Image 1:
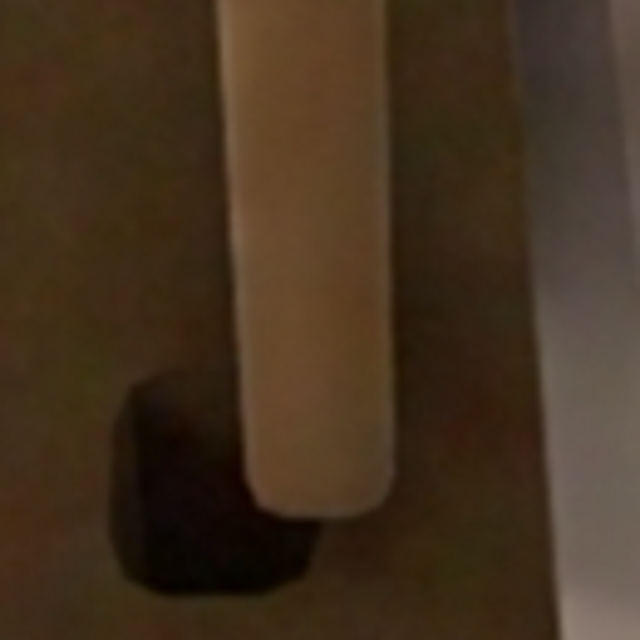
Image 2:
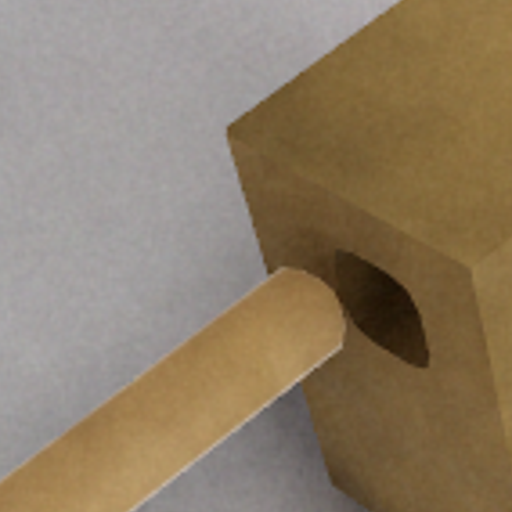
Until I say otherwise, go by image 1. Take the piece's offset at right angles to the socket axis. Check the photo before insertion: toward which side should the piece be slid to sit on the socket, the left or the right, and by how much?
The left, 5 mm

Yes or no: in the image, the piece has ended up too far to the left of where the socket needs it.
No

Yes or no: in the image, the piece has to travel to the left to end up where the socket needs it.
Yes
